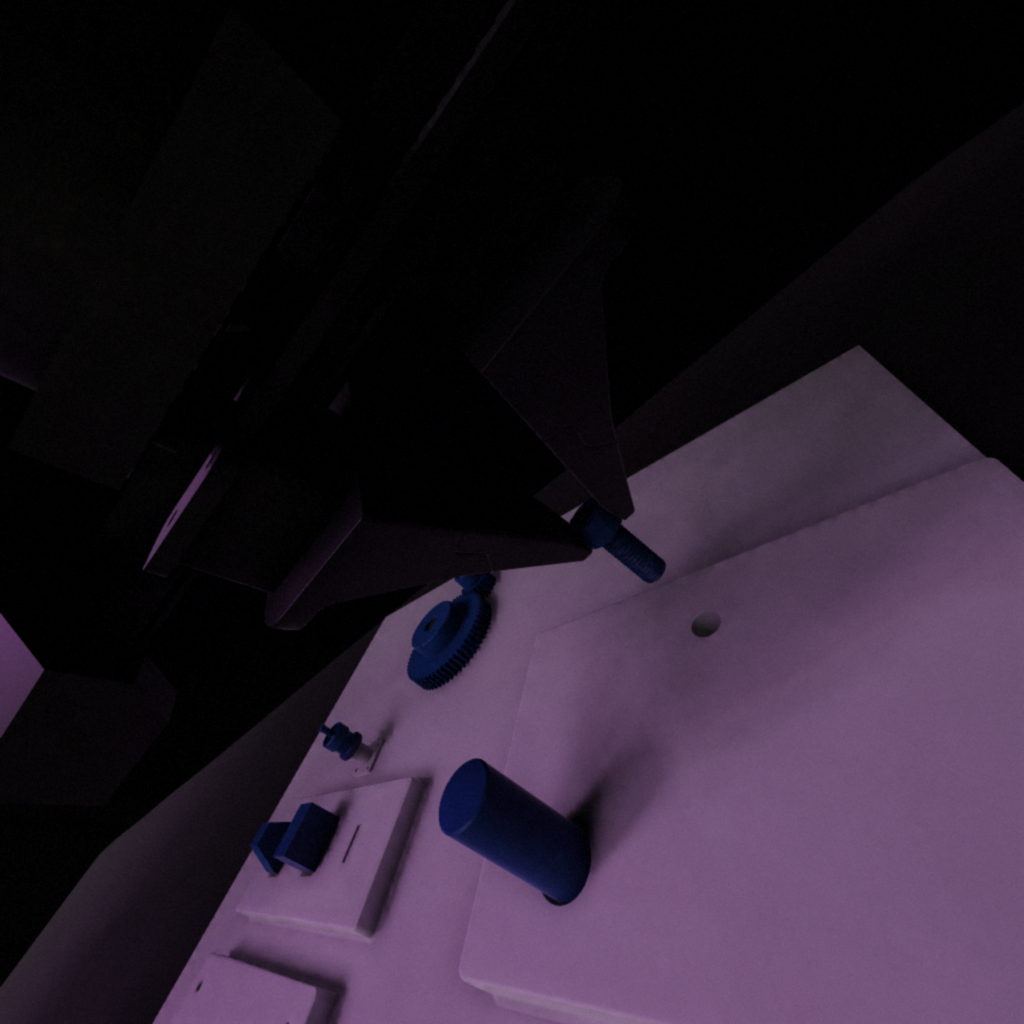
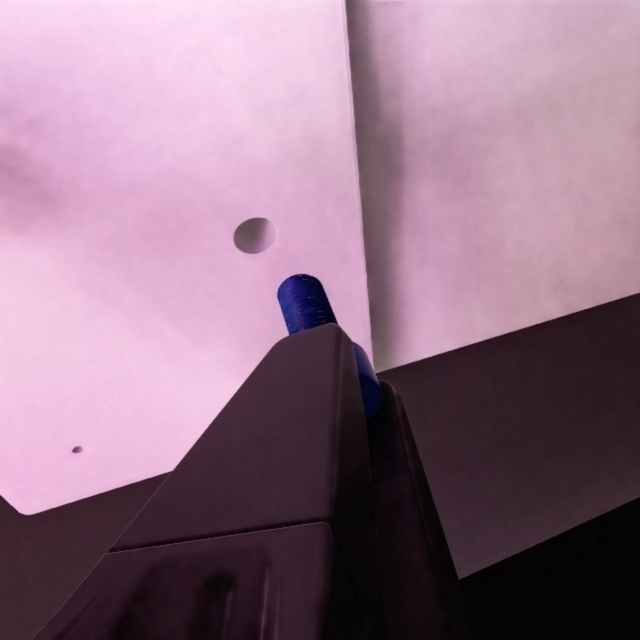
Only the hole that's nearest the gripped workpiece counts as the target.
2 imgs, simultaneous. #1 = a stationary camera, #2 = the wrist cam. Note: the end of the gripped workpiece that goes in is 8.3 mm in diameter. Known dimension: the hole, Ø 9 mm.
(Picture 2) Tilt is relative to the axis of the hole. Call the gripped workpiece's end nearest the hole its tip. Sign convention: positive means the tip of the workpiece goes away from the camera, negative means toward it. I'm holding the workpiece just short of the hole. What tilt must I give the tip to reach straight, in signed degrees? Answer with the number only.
-7

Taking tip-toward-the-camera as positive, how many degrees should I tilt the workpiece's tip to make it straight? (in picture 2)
7 degrees

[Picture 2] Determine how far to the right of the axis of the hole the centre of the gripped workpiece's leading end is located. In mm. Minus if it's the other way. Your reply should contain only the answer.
+4.3

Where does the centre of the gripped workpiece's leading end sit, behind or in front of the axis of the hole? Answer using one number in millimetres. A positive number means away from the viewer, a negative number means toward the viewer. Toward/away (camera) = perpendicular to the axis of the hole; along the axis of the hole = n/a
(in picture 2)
-2.4

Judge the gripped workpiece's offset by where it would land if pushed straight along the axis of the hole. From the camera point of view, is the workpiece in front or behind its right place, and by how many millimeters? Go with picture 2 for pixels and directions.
In front, 2.4 mm

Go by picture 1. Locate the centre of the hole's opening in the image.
[705, 623]

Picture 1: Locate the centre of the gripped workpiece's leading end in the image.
[654, 571]

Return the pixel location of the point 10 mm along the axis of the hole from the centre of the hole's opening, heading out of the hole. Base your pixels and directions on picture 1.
[687, 603]

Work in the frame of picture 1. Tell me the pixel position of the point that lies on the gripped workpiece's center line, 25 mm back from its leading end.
[592, 521]

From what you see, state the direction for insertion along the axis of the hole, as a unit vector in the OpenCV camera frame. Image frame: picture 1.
[0.68, 0.66, 0.32]

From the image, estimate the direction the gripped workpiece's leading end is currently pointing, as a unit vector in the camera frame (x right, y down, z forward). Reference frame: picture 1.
[0.77, 0.59, 0.27]

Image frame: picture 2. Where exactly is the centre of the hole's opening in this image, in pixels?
[255, 236]

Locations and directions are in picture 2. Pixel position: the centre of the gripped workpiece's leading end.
[299, 291]

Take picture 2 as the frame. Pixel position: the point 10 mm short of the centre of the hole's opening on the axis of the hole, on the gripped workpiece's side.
[266, 267]

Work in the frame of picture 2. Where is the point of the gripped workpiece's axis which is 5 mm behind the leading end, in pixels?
[305, 308]

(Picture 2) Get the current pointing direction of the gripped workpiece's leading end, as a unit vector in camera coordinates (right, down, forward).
[-0.23, -0.61, 0.76]

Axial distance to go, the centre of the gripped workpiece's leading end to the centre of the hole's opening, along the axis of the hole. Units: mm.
21.8 mm

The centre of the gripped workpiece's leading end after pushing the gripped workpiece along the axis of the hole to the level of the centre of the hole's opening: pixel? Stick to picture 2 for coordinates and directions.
[272, 220]

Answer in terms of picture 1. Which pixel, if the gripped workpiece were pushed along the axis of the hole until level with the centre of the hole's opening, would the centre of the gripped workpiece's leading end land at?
[695, 615]

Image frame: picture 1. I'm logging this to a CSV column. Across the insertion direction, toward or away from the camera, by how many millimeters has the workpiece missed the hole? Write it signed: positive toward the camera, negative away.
-4.9

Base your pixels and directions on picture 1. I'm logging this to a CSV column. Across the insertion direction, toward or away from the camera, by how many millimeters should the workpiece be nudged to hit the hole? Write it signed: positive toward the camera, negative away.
4.9

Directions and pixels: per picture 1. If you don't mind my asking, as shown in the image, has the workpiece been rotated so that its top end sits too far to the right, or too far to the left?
Its top end sits 7° too far to the left.
